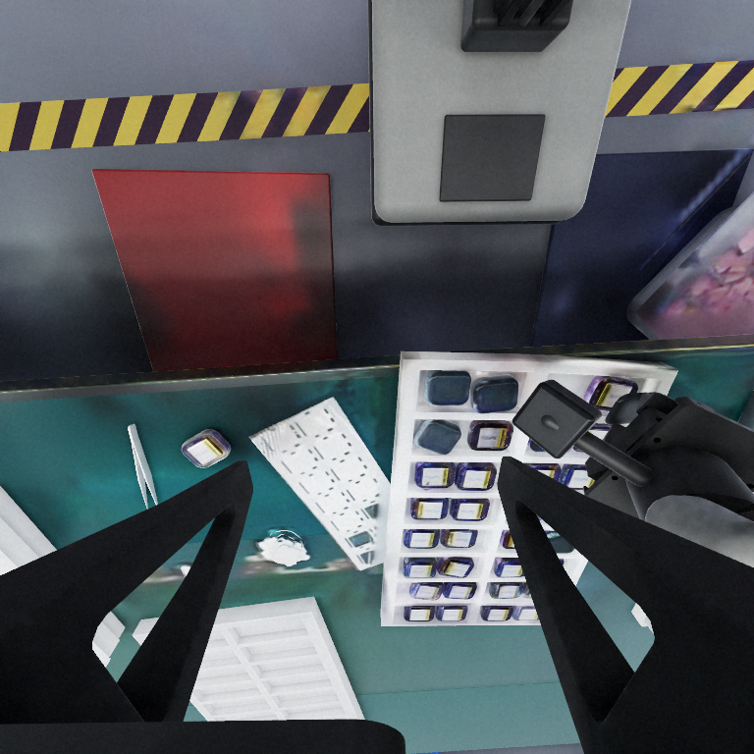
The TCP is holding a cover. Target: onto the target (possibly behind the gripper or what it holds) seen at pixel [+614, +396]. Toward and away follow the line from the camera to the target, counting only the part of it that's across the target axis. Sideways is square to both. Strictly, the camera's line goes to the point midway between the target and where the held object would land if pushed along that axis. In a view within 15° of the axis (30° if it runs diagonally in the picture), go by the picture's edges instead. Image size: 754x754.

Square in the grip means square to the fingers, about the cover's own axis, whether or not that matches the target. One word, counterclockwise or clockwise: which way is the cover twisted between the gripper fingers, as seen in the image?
counterclockwise
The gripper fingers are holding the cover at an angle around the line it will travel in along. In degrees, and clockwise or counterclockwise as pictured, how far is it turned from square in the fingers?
16 degrees, counterclockwise
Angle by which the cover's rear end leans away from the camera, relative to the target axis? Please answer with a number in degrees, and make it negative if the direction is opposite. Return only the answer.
+11
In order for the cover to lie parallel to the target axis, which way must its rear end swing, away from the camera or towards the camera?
Towards
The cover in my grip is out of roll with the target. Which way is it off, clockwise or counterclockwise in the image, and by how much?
Counterclockwise, by 8°.
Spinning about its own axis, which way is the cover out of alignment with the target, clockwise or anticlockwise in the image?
It's out anticlockwise.
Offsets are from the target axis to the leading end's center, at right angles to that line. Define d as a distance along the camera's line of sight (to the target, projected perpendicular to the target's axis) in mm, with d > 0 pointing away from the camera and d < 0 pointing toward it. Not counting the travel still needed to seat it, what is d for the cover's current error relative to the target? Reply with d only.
-3.3
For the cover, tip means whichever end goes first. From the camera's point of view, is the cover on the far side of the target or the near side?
The near side
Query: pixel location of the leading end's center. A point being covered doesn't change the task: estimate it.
[631, 408]
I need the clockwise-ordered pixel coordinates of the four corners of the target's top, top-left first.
[607, 382], [633, 386], [621, 409], [595, 405]
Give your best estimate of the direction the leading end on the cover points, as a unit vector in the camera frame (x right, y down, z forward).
[-0.14, -0.57, 0.81]
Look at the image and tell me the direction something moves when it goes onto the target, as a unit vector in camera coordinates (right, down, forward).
[-0.03, -0.42, 0.91]
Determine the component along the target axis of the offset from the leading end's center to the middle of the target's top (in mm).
26.8 mm
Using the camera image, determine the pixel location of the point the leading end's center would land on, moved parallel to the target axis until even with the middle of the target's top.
[612, 395]
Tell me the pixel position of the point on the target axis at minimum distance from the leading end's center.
[634, 409]
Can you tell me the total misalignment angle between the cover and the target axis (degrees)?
13 degrees
